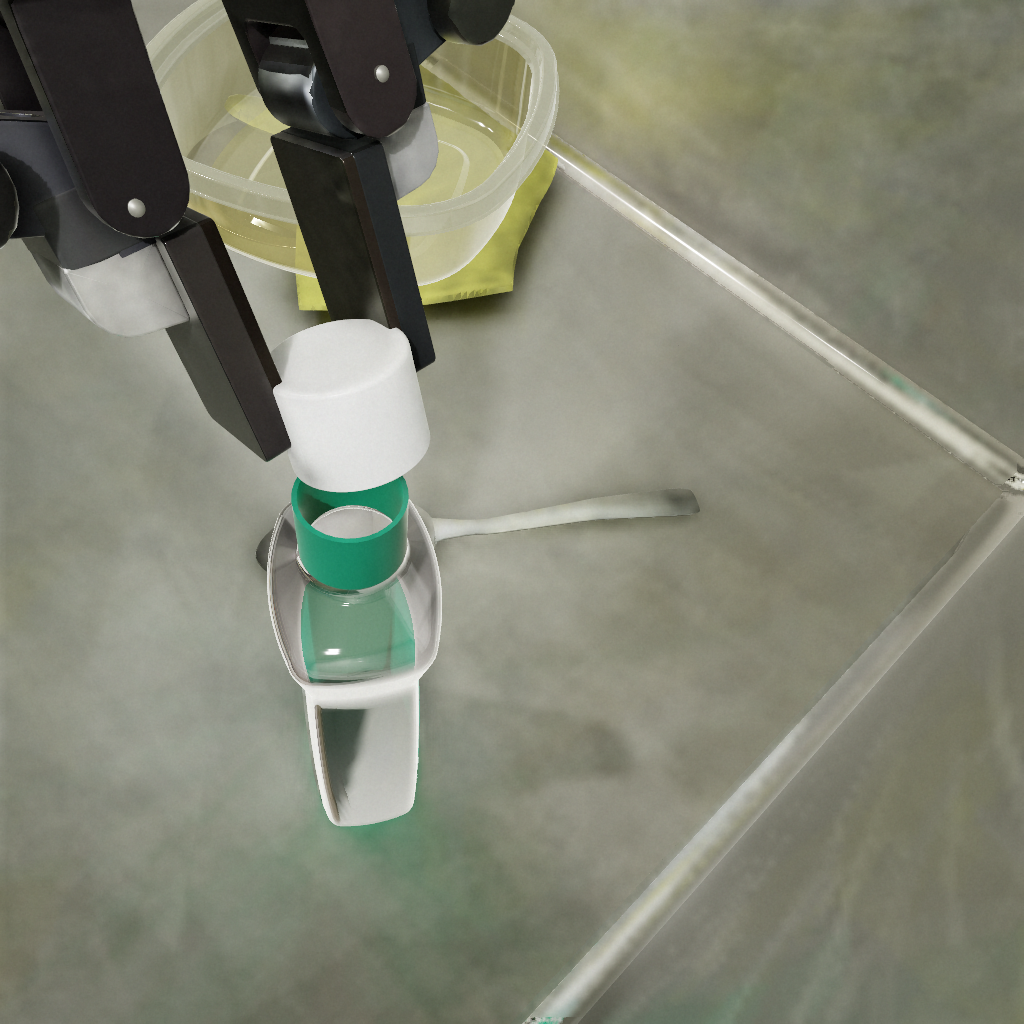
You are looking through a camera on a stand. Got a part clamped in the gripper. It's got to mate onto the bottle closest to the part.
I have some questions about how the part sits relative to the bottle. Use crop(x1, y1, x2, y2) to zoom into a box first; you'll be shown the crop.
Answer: crop(210, 270, 560, 620)
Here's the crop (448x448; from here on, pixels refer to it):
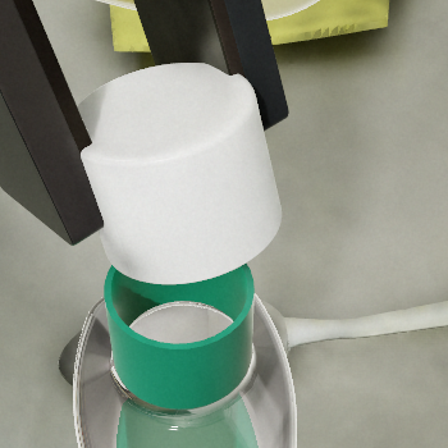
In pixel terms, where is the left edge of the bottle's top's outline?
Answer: (102, 290)
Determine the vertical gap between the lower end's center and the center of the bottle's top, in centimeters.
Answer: 0.9
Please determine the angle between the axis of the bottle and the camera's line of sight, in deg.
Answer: 37
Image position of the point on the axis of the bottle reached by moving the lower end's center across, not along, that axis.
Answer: (177, 243)
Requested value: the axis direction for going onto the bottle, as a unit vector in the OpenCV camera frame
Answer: [-0.13, 0.58, 0.80]
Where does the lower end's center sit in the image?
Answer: (194, 227)
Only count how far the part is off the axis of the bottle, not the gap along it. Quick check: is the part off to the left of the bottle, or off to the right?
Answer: It's off to the right.
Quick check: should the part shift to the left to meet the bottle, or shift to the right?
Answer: It should shift to the left.
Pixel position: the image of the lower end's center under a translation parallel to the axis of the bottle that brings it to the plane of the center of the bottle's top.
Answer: (195, 272)
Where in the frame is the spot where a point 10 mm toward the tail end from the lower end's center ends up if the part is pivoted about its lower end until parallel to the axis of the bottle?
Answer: (192, 175)
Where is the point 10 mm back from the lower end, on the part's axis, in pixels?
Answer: (175, 163)
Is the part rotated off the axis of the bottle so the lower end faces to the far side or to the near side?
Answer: near side
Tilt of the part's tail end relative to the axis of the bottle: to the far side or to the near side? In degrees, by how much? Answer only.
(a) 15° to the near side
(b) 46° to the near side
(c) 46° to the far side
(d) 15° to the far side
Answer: d
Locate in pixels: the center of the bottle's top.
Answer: (179, 287)
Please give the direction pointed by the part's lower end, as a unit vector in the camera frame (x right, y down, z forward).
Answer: [0.11, 0.75, 0.65]
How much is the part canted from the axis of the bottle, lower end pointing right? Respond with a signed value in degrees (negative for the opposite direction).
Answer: 12
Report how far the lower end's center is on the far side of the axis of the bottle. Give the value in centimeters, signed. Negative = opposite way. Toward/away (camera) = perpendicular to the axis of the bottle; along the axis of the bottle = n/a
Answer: 0.3
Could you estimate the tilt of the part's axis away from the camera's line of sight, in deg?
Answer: 56
